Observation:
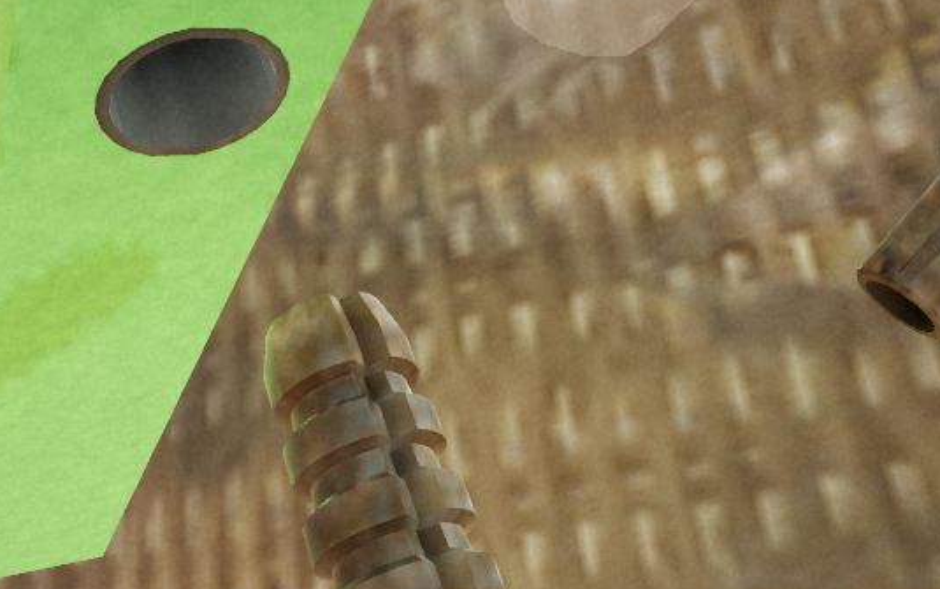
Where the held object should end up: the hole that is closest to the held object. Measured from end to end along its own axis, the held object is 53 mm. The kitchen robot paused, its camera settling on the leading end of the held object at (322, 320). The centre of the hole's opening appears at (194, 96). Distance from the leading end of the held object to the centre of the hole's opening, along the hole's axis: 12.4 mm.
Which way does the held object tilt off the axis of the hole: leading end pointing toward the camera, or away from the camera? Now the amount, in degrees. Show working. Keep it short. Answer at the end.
If it were straight, the held object would be seen about 65° from end-on
It's seen about 62° from end-on
Its rear end leans 65 - 62 = 3° toward the camera, so its leading end points away from the camera
Answer: away, 3°
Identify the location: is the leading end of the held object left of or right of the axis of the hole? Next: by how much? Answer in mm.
right, 3.1 mm
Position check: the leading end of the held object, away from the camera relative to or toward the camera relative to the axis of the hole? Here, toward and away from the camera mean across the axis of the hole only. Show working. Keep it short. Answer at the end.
Leading end at (322, 320), hole at (194, 96)
Gap along the axis ≈ 12.4 mm
Pushed straight in, it lands at (267, 157)
Its miss has a component of 80.3 px away from the camera
Scale that way ≈ 9.61 px/mm
Offset = 80.3 / 9.61 = 8.4 mm
Answer: away
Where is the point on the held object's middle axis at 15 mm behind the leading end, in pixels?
(399, 556)
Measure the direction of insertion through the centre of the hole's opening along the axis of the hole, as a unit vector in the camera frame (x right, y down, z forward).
[-0.32, -0.83, 0.46]
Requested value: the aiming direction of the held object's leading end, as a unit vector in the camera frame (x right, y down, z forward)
[-0.30, -0.81, 0.51]
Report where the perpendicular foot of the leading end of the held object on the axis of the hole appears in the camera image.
(250, 273)
